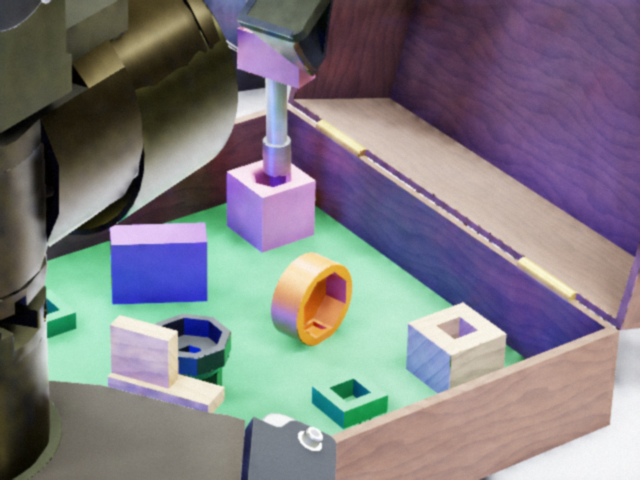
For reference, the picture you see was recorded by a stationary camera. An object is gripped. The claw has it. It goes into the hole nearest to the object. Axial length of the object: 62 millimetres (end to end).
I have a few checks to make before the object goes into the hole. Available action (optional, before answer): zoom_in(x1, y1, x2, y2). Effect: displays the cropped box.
zoom_in(200, 70, 360, 230)
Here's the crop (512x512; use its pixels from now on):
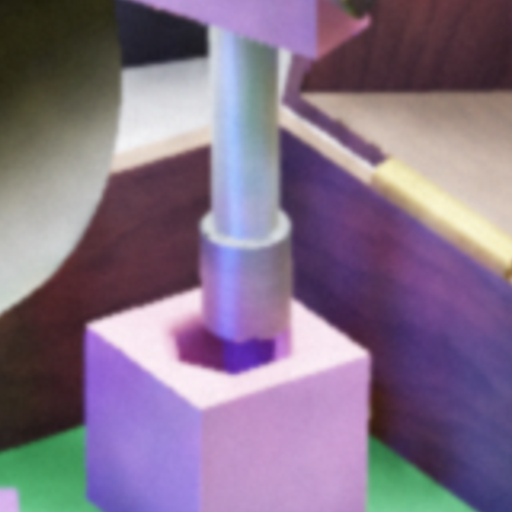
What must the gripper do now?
Move the object 2.4 mm left and 3.0 mm toward the camera. Then guide it straight in.
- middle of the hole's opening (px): (227,338)
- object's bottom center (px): (246,320)
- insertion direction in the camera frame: [-0.02, 0.86, 0.51]
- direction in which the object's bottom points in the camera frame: [0.00, 0.85, 0.52]
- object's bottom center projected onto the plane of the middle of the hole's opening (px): (246,327)
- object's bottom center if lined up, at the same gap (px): (227,331)
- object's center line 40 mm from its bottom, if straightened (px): (250,37)
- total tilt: 1.6°
